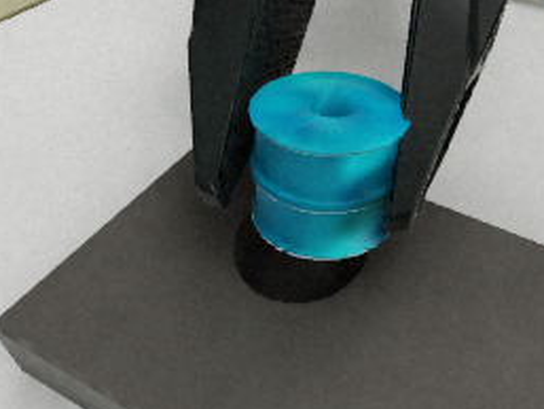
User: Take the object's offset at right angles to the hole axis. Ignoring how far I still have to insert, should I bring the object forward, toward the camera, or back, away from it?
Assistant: I should bring it back.

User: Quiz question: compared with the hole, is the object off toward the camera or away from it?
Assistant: Toward it

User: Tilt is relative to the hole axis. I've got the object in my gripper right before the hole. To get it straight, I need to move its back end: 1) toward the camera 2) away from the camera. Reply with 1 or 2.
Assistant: 1

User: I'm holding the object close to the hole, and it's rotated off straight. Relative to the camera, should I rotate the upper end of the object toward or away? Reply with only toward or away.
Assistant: toward

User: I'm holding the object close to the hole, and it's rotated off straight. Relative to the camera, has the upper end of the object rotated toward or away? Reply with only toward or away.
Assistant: away

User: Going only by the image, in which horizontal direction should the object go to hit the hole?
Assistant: Leftward

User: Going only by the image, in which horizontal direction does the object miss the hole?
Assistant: Rightward

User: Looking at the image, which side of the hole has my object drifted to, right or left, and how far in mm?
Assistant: Right, 3.5 mm

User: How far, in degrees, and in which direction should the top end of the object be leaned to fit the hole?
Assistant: 2.3° to the left
